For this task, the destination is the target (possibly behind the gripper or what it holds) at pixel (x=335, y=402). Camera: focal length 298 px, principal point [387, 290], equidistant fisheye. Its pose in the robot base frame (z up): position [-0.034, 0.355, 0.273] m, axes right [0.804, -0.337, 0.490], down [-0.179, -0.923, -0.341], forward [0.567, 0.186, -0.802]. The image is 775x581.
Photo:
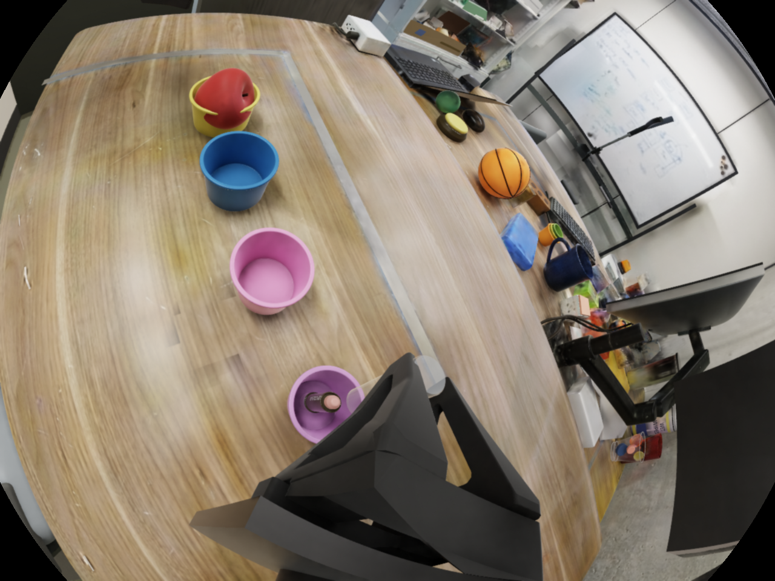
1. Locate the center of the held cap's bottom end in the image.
[361, 403]

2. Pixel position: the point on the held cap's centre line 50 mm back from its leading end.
[417, 381]

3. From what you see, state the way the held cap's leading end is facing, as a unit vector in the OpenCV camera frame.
[-0.57, 0.48, 0.66]

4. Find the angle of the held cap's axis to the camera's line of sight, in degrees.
33°

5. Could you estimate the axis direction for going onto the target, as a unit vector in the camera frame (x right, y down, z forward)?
[-0.49, 0.34, 0.80]

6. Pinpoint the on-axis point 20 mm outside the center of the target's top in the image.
[346, 401]

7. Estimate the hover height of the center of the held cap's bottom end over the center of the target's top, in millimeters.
36 mm

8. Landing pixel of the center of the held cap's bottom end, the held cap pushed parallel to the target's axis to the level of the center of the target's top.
[339, 403]

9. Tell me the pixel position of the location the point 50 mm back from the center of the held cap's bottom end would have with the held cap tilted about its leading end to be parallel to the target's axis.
[409, 401]

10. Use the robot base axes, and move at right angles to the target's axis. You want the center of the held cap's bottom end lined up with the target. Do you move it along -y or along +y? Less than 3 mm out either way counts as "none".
none

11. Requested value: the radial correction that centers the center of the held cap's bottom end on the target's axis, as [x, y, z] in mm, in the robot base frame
[-2.7, 2.3, 0.0]

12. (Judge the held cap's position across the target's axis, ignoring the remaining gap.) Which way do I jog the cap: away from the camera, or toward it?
toward

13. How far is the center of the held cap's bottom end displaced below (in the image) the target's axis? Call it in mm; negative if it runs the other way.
1

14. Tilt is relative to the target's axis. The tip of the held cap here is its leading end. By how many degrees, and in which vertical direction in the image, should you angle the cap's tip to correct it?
10° up

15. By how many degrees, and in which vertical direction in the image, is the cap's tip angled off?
10° down

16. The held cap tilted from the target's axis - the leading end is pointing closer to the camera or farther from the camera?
closer

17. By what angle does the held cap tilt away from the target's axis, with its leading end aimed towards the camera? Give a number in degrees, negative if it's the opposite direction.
7

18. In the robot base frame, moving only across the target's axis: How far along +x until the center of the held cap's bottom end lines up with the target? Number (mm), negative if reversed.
-3
